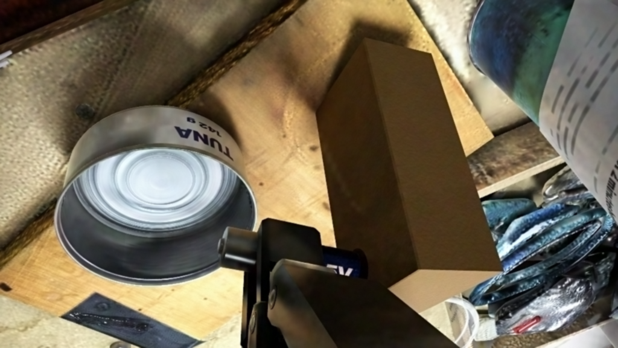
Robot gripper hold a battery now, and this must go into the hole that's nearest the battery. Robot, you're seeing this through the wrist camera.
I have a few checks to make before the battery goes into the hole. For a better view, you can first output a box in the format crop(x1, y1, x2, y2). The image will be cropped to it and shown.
crop(240, 108, 480, 348)
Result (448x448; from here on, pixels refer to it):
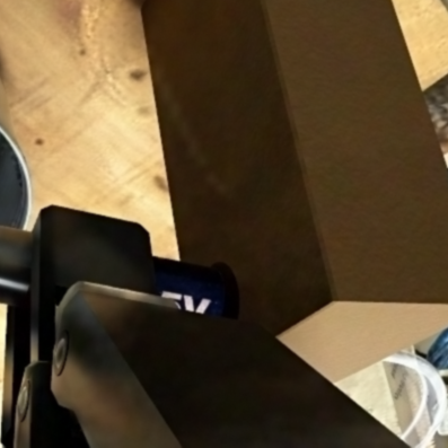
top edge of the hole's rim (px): [219, 261]
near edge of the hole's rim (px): [239, 302]
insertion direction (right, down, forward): [0.92, 0.10, 0.39]
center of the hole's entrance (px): [219, 302]
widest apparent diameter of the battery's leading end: 72 px
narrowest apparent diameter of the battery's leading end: 28 px
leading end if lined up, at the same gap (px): [198, 301]
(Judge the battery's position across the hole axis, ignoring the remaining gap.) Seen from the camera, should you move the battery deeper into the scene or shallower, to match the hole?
Deeper
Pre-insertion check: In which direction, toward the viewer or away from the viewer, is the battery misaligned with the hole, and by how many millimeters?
Toward the viewer, 5 mm
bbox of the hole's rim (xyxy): [200, 261, 239, 342]
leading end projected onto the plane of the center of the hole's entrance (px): [232, 303]
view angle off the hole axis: 61°
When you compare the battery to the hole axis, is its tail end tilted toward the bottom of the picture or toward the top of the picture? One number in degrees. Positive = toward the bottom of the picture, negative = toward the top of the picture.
-8
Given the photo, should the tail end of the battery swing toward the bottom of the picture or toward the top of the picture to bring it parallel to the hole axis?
down
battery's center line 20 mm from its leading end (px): [115, 285]
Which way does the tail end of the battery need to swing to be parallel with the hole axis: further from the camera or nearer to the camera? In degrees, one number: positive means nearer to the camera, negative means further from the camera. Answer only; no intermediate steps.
+6
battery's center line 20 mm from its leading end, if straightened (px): [118, 301]
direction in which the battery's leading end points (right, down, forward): [0.94, 0.22, 0.27]
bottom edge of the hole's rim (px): [219, 343]
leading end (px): [210, 303]
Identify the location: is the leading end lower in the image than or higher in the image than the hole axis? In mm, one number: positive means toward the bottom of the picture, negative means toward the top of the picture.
0
